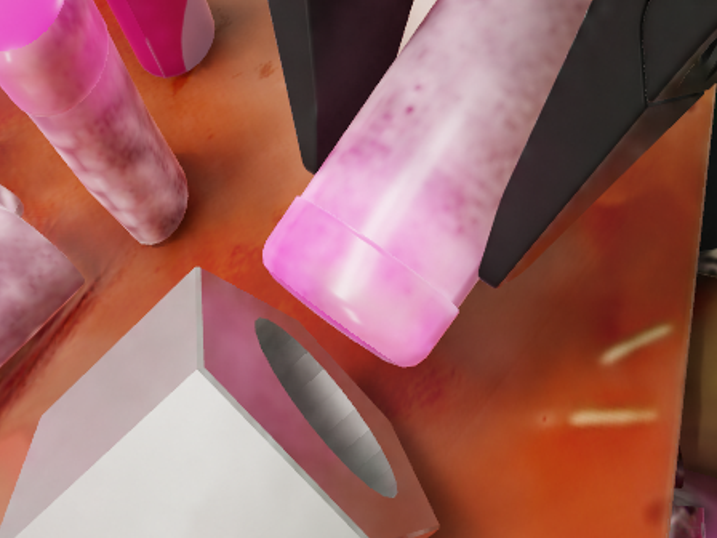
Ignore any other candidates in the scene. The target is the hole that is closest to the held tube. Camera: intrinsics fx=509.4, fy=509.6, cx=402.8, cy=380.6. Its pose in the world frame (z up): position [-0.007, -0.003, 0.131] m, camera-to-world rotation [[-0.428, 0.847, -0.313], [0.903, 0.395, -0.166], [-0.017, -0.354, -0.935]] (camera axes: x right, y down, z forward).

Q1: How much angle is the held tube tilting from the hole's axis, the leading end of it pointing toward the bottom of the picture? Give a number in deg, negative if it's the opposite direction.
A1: 13.1
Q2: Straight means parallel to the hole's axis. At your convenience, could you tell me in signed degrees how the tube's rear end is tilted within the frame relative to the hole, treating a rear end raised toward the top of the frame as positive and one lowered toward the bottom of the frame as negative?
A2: +13.1°
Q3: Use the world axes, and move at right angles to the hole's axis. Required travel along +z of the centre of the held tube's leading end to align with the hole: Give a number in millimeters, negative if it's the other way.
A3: 0
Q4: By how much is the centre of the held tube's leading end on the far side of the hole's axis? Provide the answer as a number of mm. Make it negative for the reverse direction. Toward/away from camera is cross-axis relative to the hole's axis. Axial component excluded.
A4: 5
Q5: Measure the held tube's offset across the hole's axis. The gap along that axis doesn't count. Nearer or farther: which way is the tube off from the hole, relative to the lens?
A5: Farther
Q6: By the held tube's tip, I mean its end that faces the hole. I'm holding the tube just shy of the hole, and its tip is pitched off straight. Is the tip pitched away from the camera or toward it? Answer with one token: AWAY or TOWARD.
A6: TOWARD
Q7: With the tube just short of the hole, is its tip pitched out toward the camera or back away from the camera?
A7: Out toward the camera
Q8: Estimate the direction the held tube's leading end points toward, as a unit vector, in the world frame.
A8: [0.91, -0.22, -0.35]
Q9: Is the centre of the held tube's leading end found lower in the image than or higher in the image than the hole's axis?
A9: Higher
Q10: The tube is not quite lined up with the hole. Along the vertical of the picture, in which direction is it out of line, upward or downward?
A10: Upward
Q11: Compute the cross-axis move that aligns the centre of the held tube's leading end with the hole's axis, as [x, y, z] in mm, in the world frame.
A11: [6.0, 10.4, 0.4]
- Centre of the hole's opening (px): (326, 402)
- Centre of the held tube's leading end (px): (328, 320)
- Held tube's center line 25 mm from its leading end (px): (409, 205)
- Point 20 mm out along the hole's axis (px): (412, 328)
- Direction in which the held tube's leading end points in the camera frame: [-0.59, 0.81, 0.07]
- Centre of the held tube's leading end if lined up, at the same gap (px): (364, 369)
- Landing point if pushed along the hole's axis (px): (292, 352)
